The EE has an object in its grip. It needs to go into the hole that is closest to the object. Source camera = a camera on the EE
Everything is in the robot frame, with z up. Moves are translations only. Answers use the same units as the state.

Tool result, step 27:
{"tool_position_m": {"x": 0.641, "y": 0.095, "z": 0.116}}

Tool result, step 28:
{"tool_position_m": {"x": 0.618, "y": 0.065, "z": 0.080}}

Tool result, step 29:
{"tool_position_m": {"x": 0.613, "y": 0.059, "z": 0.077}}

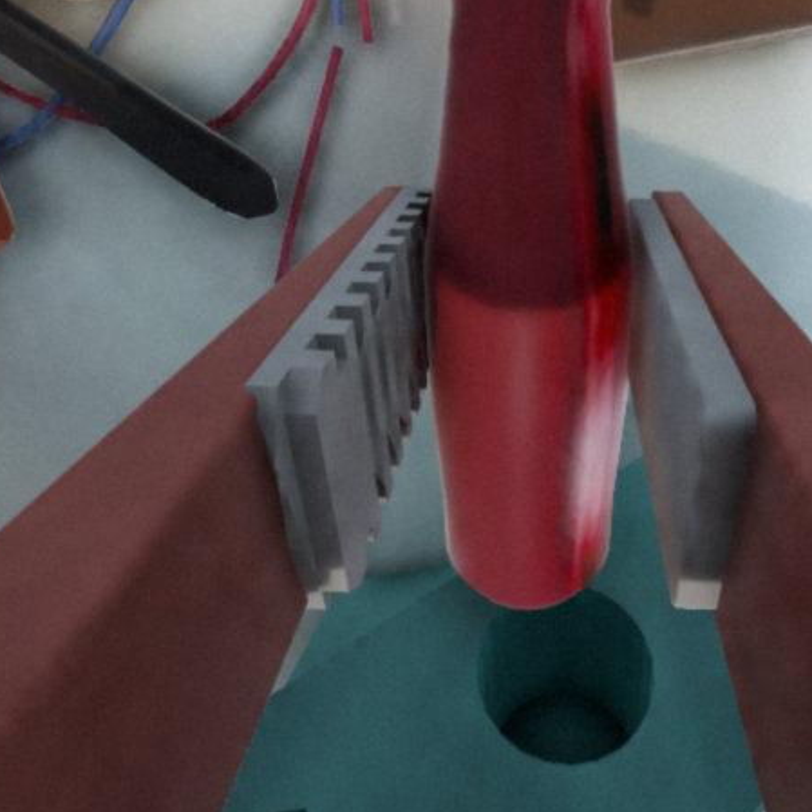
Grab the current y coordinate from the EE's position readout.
0.059 m
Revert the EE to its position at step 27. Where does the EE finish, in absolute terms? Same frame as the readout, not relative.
{"x": 0.641, "y": 0.095, "z": 0.116}
